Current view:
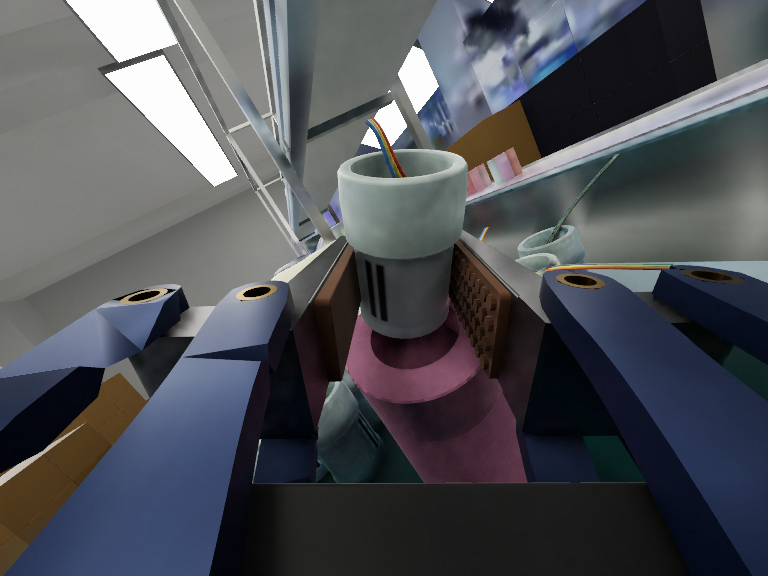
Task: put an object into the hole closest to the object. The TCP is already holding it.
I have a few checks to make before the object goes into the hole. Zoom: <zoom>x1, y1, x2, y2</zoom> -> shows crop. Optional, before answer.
<zoom>270, 30, 670, 430</zoom>
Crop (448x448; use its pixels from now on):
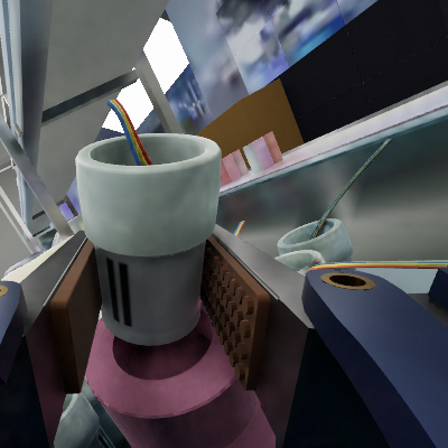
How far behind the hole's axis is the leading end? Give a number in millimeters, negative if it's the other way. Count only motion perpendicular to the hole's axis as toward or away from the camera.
+7.8
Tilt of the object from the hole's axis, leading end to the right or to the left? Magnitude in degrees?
left, 15°
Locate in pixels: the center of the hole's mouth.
(160, 335)
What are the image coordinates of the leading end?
(150, 309)
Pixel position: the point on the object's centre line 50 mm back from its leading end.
(147, 158)
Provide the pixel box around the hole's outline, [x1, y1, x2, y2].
[112, 300, 212, 380]
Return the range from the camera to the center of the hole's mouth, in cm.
10.3 cm
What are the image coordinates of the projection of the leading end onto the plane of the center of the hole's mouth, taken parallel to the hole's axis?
(154, 320)
